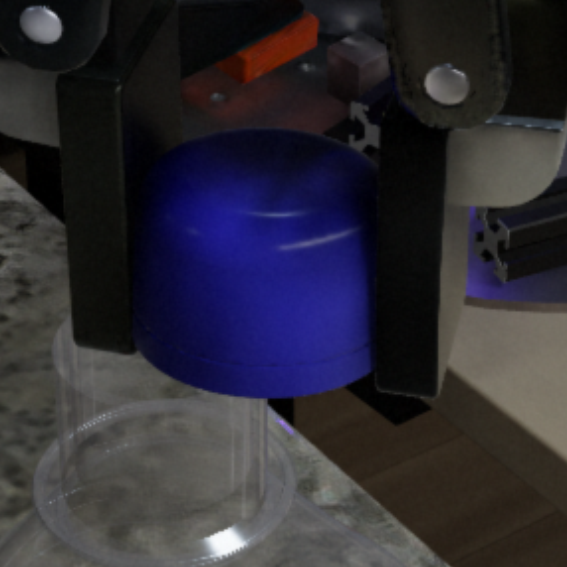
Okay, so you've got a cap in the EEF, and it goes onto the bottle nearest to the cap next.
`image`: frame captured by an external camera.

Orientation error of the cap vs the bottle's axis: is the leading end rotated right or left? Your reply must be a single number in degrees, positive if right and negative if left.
-1.4
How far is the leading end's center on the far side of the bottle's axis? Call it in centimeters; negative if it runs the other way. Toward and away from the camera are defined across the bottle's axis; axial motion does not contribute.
-0.4
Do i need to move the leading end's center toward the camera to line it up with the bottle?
no
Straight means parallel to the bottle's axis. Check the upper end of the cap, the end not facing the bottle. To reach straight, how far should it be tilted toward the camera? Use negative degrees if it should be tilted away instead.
5.0°
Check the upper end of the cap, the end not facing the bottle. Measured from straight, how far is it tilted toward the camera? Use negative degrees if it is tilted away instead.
-5.0°
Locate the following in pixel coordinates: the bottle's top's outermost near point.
(159, 410)
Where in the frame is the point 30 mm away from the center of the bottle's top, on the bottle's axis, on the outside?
(153, 124)
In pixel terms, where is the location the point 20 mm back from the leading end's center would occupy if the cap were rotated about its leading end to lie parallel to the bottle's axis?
(264, 182)
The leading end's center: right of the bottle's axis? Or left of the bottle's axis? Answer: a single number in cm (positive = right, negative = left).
1.2
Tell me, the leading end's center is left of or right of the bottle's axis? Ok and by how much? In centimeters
right, 1.2 cm
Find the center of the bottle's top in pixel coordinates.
(160, 344)
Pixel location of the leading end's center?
(264, 328)
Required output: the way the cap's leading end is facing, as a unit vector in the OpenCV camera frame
[-0.07, 0.88, 0.48]
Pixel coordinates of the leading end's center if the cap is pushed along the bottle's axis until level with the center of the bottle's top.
(264, 362)
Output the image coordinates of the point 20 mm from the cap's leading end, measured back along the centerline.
(268, 174)
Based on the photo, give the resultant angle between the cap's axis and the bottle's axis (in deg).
5.2°
